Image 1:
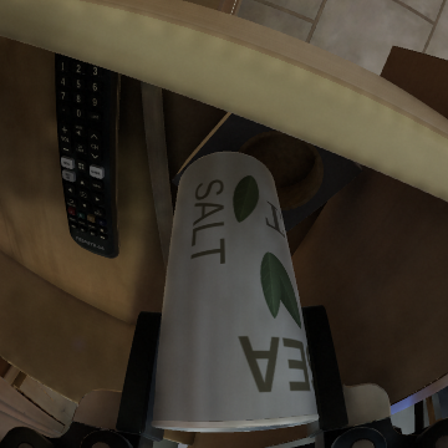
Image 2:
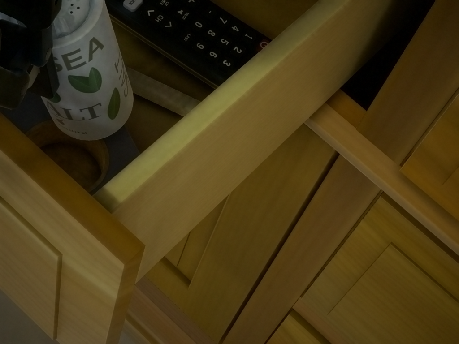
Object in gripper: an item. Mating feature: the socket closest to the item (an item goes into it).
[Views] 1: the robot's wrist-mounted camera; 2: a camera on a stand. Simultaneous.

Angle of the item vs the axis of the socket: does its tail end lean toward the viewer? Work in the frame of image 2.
Yes
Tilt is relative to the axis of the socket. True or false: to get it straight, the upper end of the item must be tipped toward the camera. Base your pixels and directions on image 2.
False
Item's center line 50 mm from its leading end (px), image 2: [71, 53]
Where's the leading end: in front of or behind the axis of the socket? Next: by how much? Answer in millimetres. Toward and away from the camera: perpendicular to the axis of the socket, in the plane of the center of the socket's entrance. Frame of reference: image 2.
Behind, 18.1 mm
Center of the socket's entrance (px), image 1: [277, 173]
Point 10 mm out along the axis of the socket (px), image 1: [277, 184]
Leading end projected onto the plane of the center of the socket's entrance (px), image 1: [235, 163]
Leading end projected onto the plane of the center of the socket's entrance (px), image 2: [89, 128]
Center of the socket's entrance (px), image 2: [63, 157]
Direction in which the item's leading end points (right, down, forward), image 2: [0.03, 0.36, 0.93]
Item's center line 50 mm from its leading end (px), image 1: [230, 295]
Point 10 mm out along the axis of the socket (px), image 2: [63, 147]
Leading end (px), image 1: [226, 188]
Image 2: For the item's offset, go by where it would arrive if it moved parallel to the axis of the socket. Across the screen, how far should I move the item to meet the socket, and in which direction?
11.5 mm to the left
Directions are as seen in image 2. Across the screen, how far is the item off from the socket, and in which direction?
11.5 mm to the right
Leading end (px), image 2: [92, 103]
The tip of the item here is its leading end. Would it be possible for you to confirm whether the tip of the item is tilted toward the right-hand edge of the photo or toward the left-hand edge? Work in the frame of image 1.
It is tilted toward the left-hand edge.
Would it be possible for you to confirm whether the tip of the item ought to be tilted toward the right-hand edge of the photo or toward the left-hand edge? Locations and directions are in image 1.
It ought to be tilted toward the right-hand edge.
